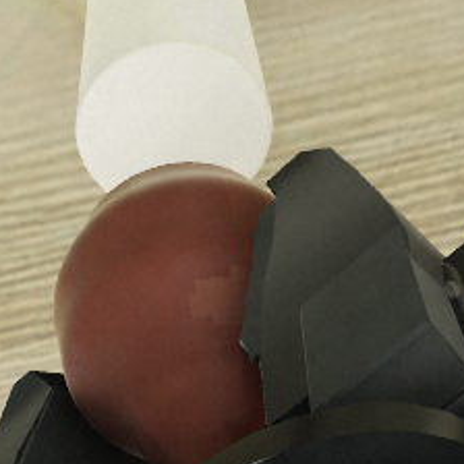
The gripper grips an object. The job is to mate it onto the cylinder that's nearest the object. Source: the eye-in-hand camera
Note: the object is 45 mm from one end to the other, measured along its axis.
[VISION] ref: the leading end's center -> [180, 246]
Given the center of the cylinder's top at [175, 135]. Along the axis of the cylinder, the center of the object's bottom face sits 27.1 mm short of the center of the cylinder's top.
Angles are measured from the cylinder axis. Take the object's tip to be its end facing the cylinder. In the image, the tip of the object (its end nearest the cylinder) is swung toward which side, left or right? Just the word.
left
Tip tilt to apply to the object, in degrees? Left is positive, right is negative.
-5°
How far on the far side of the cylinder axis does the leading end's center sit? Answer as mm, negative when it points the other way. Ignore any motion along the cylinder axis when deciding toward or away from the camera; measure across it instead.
0.5
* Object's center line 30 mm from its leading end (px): [221, 424]
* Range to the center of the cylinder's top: 15.2 cm
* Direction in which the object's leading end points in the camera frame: [-0.17, -0.49, 0.85]
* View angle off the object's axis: 38°
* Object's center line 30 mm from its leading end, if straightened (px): [193, 424]
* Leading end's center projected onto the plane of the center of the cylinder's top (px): [173, 138]
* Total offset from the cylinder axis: 0.6 mm
